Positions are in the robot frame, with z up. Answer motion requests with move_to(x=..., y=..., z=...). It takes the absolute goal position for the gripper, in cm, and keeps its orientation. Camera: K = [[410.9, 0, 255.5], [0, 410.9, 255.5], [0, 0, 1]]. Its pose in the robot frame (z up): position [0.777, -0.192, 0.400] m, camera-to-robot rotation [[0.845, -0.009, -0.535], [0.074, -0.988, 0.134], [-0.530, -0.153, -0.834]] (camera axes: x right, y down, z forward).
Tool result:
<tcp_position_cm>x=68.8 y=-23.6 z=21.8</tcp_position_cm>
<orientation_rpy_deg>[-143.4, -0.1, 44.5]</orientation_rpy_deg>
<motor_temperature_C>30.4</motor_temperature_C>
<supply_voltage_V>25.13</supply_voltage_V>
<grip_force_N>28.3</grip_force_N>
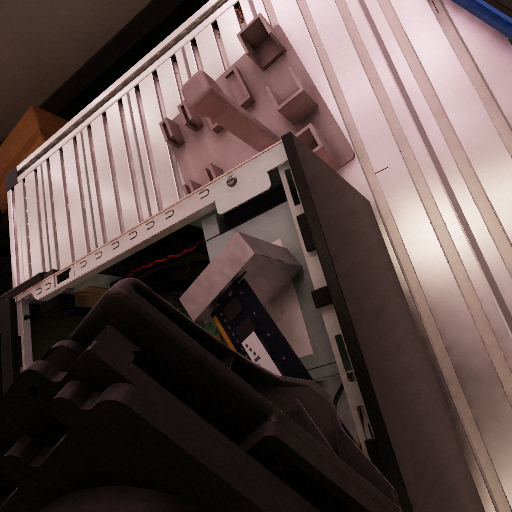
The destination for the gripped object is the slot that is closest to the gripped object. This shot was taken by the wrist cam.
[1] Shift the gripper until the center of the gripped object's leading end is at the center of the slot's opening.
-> move_to(x=68.9, y=-23.3, z=21.9)

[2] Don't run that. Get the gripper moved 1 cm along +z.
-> move_to(x=68.8, y=-23.6, z=22.8)
